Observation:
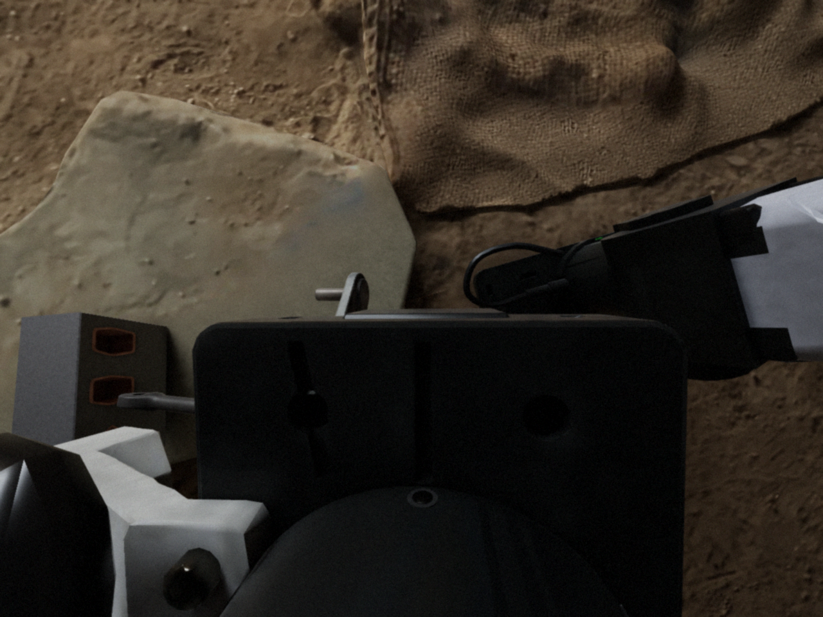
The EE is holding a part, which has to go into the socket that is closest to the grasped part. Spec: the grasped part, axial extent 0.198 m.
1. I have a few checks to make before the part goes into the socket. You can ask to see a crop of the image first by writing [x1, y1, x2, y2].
[10, 300, 220, 510]
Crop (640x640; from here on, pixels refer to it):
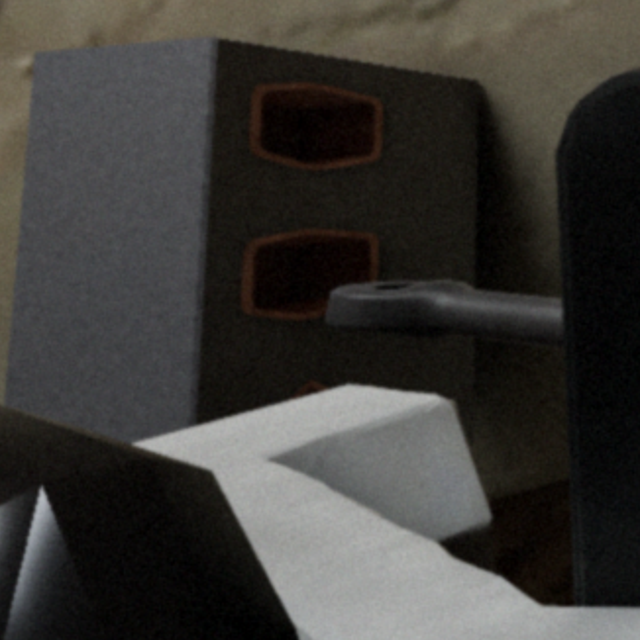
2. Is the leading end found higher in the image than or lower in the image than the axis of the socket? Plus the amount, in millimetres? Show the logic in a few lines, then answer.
Leading end at (355, 301), socket at (315, 273)
Gap along the axis ≈ 10.6 mm
Pushed straight in, it lands at (287, 308)
Its miss has a component of 32.5 px toward the bottom of the picture
Scale that way ≈ 6.04 px/mm
Offset = 32.5 / 6.04 = 5.4 mm
=> lower, 5.4 mm
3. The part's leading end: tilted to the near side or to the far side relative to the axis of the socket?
far side
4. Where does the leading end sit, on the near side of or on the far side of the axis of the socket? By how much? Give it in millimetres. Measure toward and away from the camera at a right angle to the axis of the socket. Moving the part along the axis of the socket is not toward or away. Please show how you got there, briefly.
Leading end at (355, 301), socket at (315, 273)
Gap along the axis ≈ 10.6 mm
Pushed straight in, it lands at (287, 308)
Its miss has a component of 27.0 px to the near side
Scale that way ≈ 5.07 px/mm
Offset = 27.0 / 5.07 = 5.3 mm
=> near side, 5.3 mm
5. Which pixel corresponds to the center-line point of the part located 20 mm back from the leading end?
(457, 307)
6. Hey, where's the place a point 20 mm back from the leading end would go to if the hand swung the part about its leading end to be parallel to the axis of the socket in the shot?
(481, 287)
